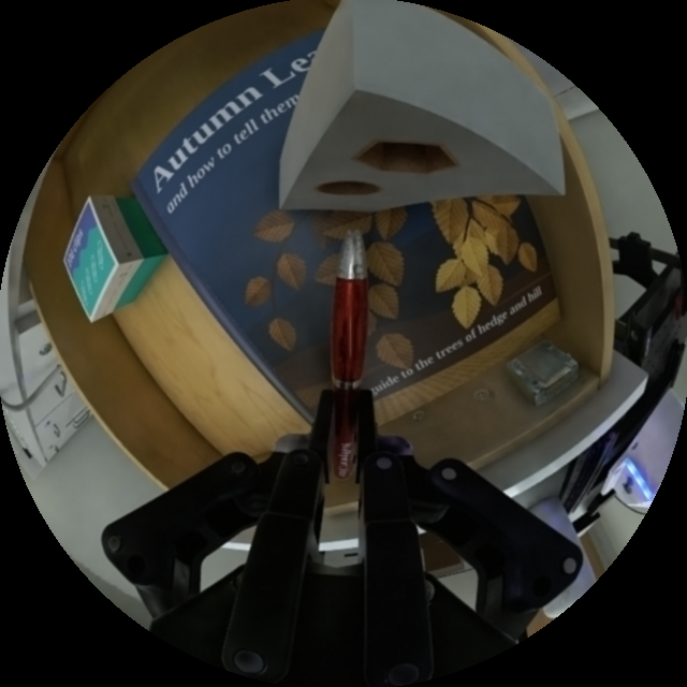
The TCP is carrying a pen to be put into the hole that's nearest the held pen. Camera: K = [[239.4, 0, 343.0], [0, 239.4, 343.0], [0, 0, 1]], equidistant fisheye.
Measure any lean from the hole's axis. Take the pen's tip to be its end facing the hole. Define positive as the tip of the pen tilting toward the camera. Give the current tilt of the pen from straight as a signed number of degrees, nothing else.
5
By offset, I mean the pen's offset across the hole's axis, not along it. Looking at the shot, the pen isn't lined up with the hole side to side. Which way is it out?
Right
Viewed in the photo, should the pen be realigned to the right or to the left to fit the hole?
Left
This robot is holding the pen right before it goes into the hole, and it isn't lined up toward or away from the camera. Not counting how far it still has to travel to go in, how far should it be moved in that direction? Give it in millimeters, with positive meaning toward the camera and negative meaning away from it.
+9 mm
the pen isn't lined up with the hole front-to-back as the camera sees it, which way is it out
back, away from the camera
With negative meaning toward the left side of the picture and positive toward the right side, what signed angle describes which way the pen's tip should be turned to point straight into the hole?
-2°
